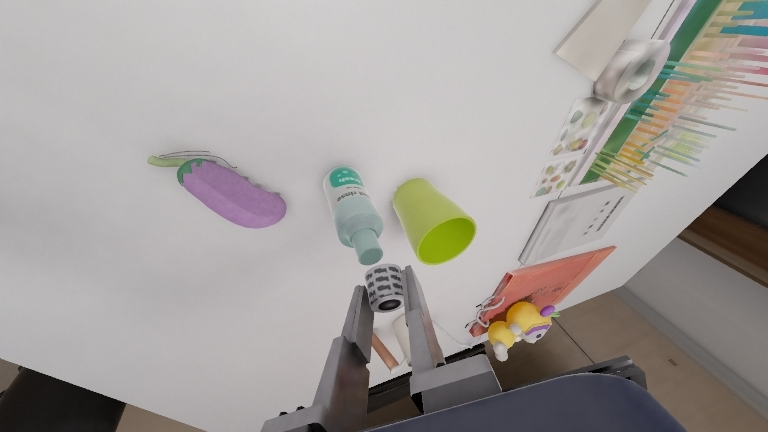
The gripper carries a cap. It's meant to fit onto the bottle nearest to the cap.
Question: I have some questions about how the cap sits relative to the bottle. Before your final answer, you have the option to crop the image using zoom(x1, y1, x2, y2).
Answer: zoom(310, 220, 410, 320)
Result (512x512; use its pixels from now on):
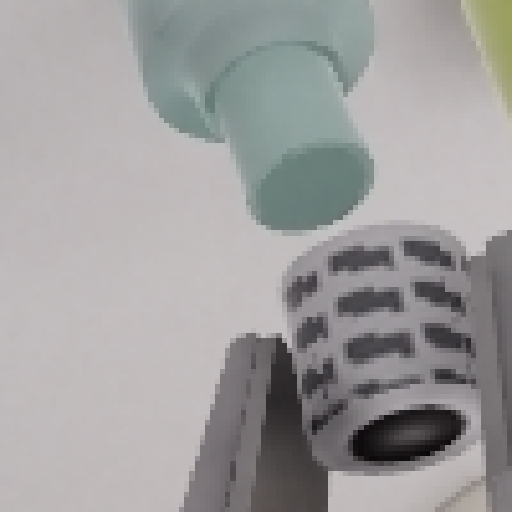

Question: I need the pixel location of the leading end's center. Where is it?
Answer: [374, 278]

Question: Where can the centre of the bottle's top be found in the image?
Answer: [312, 188]

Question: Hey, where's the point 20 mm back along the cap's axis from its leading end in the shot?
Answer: [403, 411]

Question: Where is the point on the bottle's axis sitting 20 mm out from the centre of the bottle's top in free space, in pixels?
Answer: [352, 294]

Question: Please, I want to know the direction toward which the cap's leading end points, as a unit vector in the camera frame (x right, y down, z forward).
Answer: [-0.19, -0.70, 0.69]

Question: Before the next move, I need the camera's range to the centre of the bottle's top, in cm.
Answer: 18.7 cm

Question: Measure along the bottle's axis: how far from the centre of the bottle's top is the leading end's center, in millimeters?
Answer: 17.7 mm

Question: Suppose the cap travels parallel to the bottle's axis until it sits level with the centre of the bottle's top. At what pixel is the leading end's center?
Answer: [337, 186]

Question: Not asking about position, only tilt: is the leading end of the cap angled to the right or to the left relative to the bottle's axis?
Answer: right

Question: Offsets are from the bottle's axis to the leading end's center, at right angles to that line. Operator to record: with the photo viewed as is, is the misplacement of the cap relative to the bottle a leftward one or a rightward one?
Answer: Rightward

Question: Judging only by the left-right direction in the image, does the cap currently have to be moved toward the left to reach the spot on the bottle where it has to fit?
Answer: Yes

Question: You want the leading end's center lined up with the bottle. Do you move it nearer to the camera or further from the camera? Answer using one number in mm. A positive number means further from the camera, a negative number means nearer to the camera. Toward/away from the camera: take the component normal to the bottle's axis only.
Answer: -1.9

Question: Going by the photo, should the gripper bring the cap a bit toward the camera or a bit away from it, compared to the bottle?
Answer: A bit toward the camera, 1.9 mm.

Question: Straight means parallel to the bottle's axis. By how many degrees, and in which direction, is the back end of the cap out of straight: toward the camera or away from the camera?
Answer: 3°, away from the camera

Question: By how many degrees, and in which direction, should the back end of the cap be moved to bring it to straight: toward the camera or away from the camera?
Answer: 3°, toward the camera

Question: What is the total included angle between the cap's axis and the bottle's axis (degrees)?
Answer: 9 degrees
